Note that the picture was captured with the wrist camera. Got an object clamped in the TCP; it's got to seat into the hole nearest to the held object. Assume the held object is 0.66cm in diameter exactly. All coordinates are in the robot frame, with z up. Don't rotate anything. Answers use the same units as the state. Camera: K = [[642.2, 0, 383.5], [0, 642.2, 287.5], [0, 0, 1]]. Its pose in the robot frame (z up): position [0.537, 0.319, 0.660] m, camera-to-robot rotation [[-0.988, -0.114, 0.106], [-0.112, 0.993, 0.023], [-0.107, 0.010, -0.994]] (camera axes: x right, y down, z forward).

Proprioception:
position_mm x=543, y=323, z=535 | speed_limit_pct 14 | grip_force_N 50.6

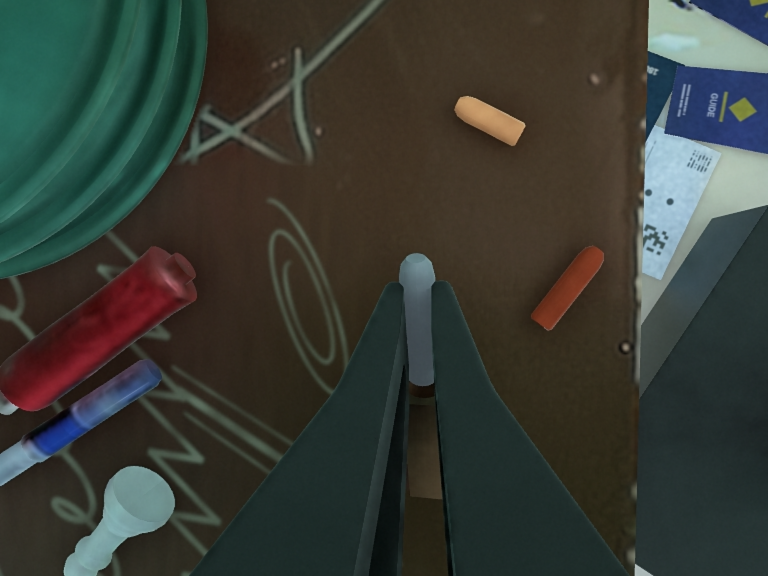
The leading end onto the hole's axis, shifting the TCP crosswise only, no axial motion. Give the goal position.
x=543, y=323, z=535
